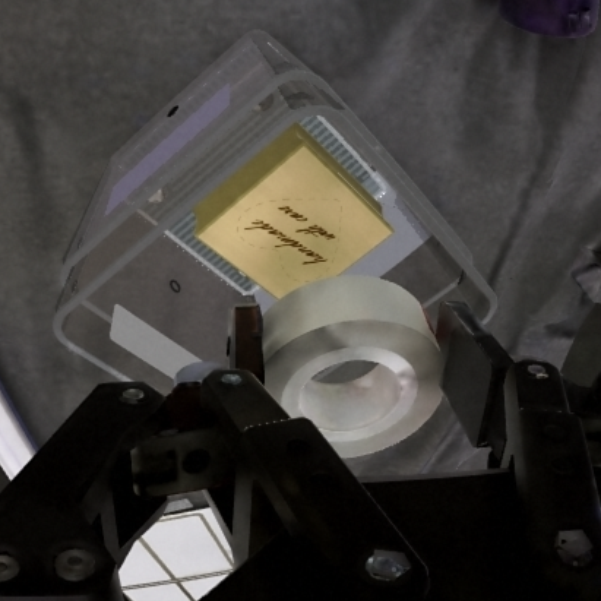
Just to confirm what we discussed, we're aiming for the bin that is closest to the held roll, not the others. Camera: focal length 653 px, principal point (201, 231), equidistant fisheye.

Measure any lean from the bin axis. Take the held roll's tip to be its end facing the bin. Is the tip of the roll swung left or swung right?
It's swung right.
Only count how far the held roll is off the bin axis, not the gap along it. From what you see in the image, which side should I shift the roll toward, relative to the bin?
The left
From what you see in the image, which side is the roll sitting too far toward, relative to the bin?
The right
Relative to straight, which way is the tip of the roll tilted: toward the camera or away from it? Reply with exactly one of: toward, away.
away
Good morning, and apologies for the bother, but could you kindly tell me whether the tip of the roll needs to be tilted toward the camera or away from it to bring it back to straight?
Toward
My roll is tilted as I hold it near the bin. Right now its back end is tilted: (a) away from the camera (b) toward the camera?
b
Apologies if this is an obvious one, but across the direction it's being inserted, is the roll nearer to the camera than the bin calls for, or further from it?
further
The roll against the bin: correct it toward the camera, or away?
toward the camera
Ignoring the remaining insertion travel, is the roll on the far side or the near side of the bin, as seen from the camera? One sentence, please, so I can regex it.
It is on the far side.
